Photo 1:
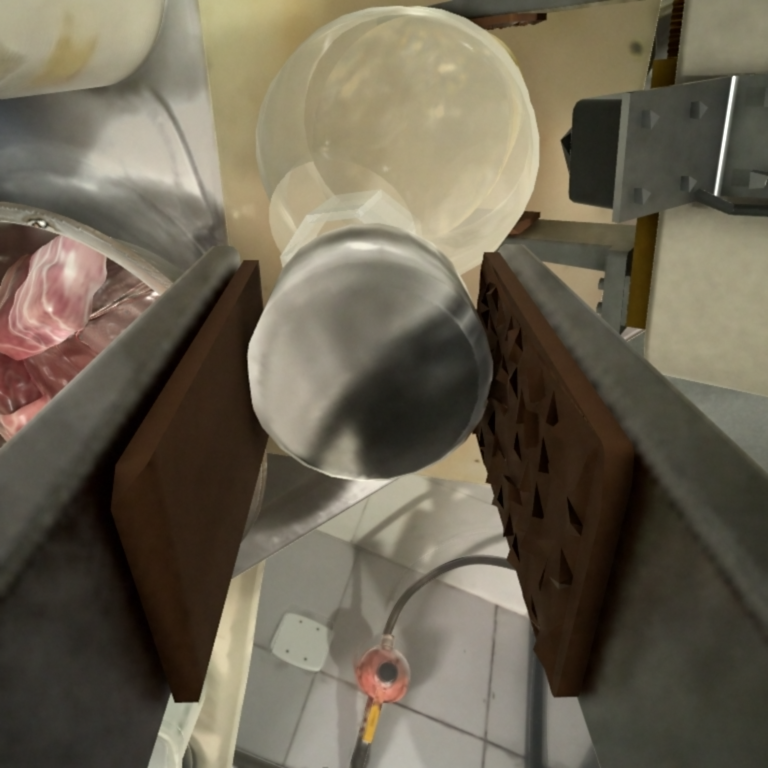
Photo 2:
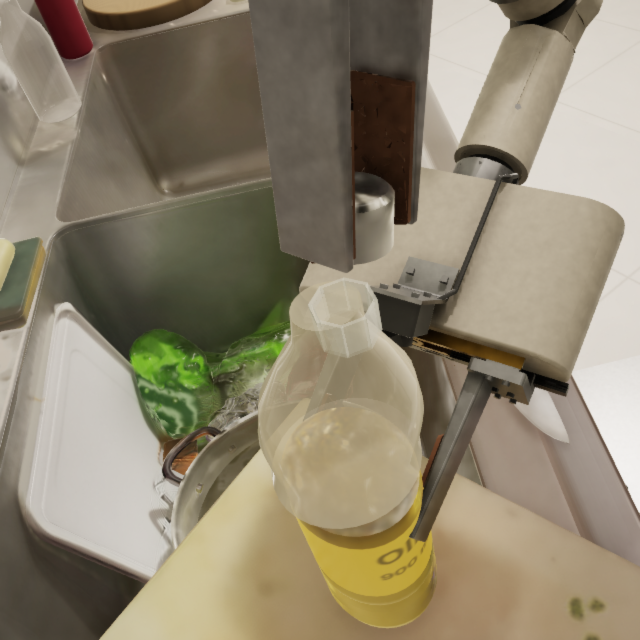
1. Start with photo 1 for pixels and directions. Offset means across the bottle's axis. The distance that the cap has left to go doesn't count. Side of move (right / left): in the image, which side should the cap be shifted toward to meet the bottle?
Left

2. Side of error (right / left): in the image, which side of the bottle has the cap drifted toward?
Right

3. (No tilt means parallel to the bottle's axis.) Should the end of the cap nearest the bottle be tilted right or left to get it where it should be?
right

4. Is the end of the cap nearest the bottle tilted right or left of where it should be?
left

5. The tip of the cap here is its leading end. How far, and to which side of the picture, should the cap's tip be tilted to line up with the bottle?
13.7° to the right
